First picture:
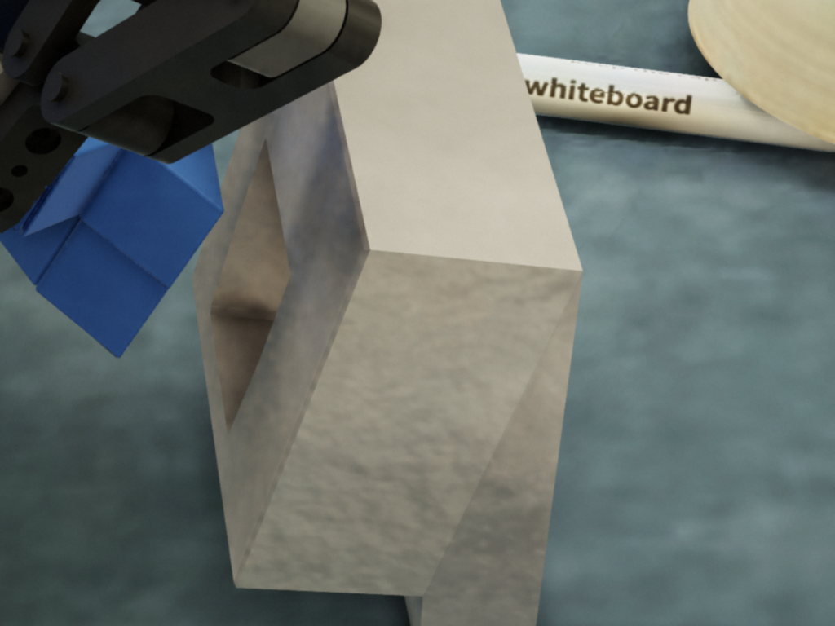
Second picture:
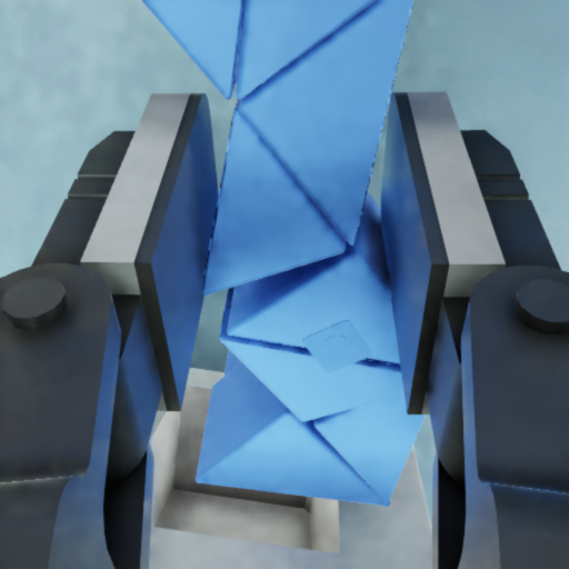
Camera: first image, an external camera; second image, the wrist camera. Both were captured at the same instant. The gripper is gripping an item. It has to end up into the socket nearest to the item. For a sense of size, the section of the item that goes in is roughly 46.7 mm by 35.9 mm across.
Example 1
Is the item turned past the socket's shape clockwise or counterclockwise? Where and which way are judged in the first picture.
counterclockwise

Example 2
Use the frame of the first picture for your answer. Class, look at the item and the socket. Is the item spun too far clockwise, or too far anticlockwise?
anticlockwise

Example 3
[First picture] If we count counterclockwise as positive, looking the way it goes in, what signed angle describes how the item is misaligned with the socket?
2°

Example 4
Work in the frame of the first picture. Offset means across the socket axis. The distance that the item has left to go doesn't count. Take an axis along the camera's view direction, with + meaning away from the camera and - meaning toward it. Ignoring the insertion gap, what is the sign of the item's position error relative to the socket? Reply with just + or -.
+

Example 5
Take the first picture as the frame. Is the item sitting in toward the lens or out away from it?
out

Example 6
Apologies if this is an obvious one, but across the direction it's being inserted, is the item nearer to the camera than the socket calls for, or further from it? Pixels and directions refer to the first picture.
further

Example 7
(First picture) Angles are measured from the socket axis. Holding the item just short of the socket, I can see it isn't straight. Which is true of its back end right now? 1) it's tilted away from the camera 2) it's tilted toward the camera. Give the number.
2

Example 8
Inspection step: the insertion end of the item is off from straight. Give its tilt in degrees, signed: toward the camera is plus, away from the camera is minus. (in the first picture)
-12°

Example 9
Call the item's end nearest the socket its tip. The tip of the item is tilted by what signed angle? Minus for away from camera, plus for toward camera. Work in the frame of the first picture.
-12°

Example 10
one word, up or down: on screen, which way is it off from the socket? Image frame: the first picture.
up

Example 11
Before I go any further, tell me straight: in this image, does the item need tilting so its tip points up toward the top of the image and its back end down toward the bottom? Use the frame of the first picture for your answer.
Yes

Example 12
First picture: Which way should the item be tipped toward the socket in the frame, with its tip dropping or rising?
rising

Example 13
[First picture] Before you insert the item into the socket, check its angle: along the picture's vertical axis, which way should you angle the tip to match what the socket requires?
Up
